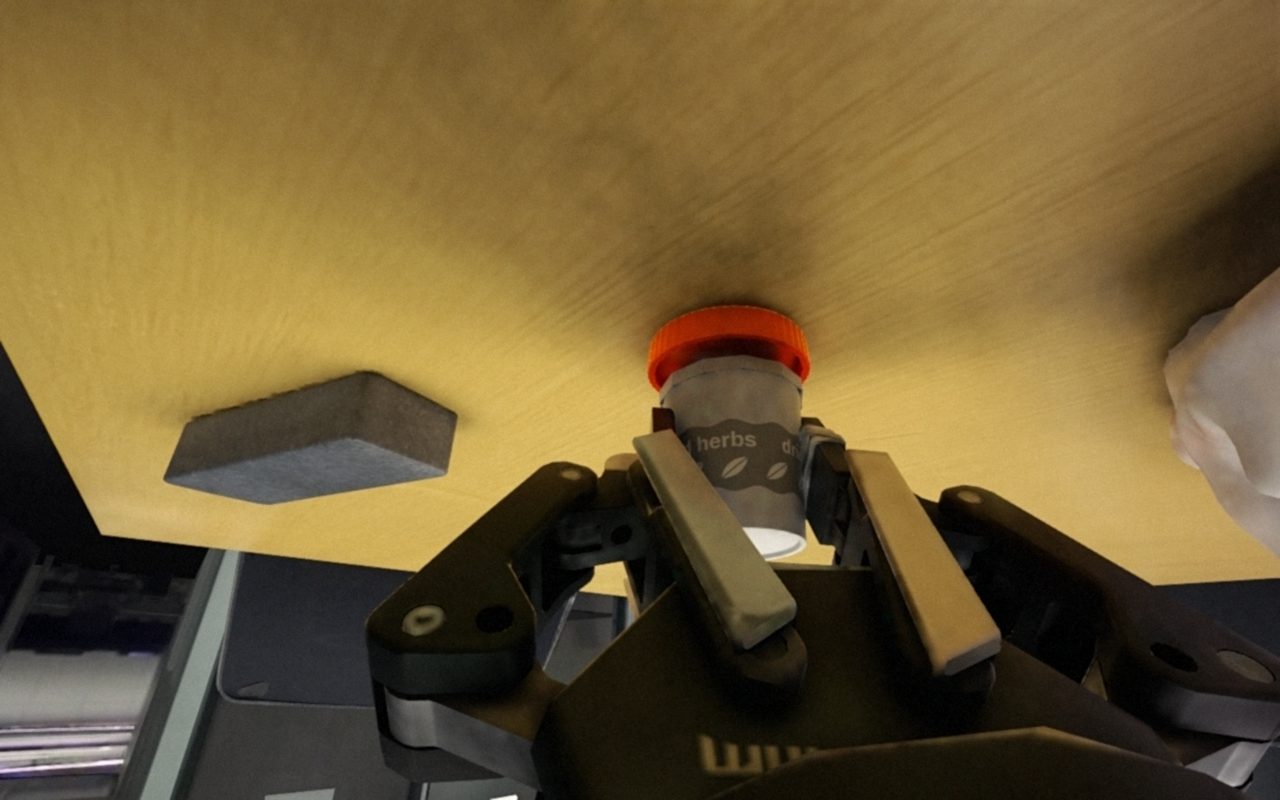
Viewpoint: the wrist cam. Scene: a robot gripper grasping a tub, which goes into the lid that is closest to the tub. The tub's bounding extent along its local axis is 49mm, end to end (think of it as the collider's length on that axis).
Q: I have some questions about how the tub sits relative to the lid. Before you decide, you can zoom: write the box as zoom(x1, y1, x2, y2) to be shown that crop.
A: zoom(610, 330, 890, 610)
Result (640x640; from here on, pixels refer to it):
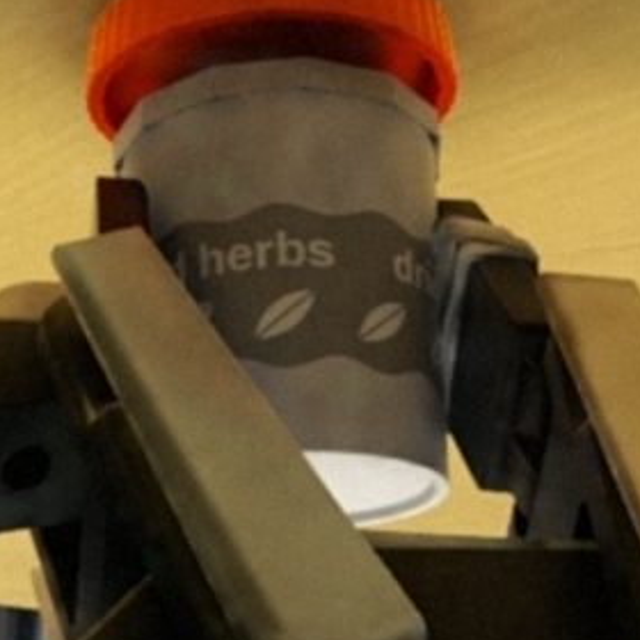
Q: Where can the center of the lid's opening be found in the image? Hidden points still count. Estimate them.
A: (268, 105)
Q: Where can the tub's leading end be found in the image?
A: (274, 146)
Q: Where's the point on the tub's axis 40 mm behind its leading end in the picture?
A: (291, 421)
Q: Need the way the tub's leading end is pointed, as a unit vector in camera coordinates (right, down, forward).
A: [0.02, -0.87, 0.49]
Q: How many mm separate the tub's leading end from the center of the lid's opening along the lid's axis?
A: 4.9 mm
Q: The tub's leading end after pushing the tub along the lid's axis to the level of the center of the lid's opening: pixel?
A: (273, 115)
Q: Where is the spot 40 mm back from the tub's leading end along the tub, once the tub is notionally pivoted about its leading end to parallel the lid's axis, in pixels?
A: (285, 427)
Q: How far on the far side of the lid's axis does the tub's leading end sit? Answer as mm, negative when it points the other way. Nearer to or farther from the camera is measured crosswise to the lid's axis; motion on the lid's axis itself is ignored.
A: 3.3
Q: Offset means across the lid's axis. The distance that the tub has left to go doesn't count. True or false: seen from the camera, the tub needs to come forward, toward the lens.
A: True
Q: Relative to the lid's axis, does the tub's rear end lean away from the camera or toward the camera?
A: Toward
